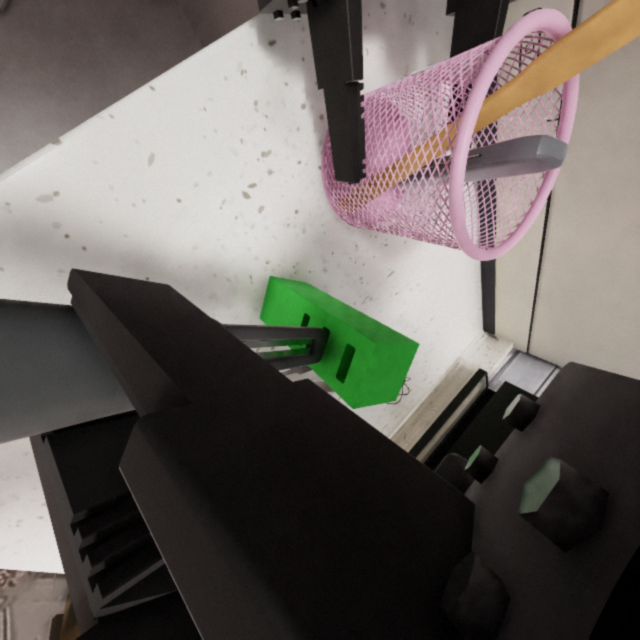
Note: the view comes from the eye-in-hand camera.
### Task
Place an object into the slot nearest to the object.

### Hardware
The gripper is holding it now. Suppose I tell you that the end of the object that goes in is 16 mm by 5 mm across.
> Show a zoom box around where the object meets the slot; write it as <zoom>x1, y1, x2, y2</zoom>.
<zoom>190, 230, 380, 420</zoom>
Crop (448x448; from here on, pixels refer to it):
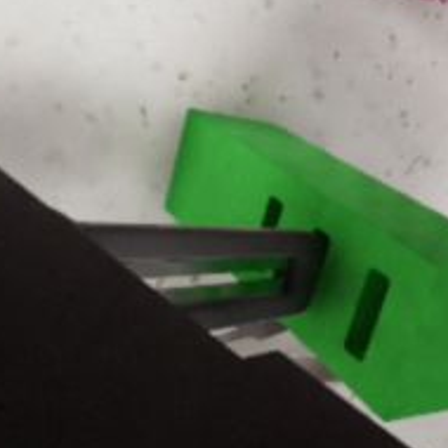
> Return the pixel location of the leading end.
(307, 270)
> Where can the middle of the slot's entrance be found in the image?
(311, 270)
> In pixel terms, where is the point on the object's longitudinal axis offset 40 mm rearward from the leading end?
(165, 282)
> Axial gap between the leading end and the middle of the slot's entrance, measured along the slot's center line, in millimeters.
1.1 mm
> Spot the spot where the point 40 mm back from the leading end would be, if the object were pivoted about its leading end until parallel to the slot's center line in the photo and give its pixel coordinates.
(107, 268)
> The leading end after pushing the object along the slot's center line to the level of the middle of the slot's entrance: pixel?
(312, 270)
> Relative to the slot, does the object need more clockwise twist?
Yes.
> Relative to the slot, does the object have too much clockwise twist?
No.
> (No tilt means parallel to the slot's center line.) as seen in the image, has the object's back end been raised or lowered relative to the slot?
it's been lowered.
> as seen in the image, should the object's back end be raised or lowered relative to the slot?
it should be raised.
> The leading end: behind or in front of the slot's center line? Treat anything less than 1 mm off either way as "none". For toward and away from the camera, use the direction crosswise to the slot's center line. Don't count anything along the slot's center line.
none
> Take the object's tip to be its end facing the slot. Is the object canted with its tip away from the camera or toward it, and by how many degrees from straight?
Tip away from the camera, 22°
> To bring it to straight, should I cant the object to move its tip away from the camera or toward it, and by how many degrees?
Tip toward the camera, 22°
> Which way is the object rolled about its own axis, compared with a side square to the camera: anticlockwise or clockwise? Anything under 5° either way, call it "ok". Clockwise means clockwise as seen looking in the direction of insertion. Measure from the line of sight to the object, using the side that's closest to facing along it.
Clockwise
